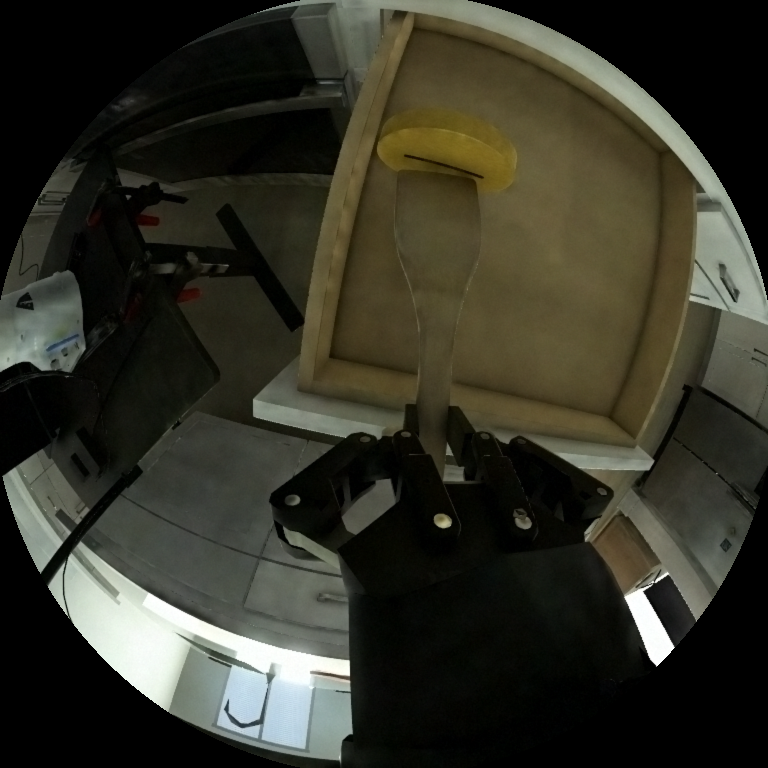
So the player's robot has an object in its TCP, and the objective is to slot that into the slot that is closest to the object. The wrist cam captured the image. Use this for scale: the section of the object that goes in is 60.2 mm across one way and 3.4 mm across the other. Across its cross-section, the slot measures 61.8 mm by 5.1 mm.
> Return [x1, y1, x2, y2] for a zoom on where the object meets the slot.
[280, 80, 620, 420]
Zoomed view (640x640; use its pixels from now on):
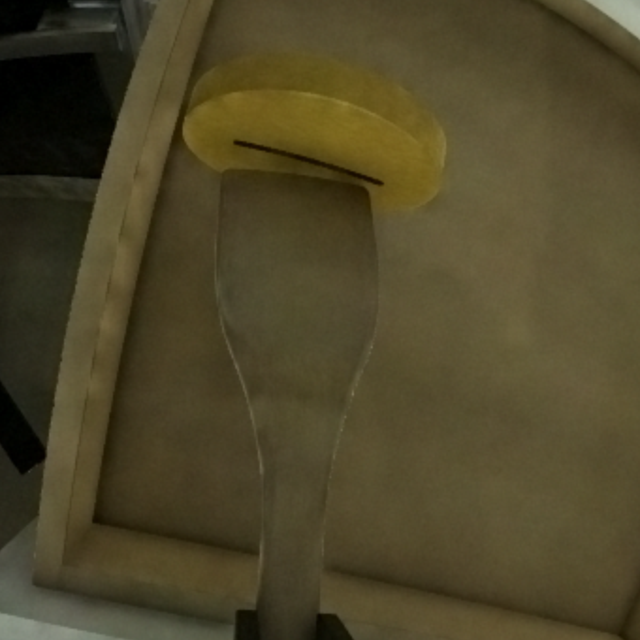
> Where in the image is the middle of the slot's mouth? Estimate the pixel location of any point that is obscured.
[310, 160]
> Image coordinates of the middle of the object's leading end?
[296, 175]
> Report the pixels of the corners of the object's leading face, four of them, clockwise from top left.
[228, 165], [363, 183], [361, 187], [228, 170]
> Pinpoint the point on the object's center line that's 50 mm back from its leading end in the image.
[299, 274]
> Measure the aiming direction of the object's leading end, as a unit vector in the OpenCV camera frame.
[0.05, -1.00, -0.08]
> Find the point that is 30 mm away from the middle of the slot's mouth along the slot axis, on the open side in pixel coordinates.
[296, 223]
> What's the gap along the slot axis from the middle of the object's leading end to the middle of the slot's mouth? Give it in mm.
6.6 mm
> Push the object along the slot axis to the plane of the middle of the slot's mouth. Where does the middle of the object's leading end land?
[299, 162]
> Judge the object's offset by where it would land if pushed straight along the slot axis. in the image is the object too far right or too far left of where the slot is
too far left
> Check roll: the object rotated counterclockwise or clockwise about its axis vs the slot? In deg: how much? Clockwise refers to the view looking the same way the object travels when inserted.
counterclockwise, 2°
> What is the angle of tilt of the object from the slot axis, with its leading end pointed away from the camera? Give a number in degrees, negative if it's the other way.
17
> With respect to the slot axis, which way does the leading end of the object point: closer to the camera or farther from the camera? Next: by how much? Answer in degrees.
farther, 17°
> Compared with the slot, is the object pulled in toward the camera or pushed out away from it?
Pushed out
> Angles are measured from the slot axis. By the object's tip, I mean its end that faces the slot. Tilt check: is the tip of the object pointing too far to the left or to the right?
left
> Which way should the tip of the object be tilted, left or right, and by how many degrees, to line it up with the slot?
Right, 10 degrees
